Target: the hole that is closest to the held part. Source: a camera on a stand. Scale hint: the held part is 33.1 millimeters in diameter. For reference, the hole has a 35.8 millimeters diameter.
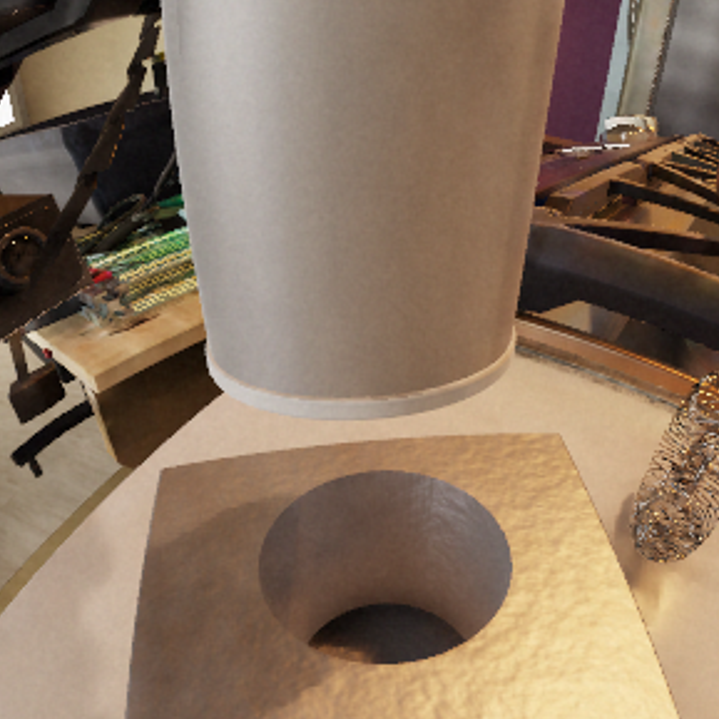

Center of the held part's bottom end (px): (360, 338)
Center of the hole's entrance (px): (385, 553)
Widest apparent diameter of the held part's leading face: 305 px
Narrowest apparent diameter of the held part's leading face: 138 px
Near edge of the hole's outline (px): (390, 664)
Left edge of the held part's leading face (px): (210, 350)
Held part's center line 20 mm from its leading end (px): (358, 163)
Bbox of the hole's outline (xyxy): [258, 470, 512, 663]
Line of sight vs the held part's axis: 63°
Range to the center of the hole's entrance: 8.4 cm
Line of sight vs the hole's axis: 41°
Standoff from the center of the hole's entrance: 30.8 mm
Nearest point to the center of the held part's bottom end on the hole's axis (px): (384, 359)
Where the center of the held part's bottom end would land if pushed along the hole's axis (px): (366, 528)

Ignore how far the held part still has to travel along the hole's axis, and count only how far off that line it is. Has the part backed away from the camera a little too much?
Yes
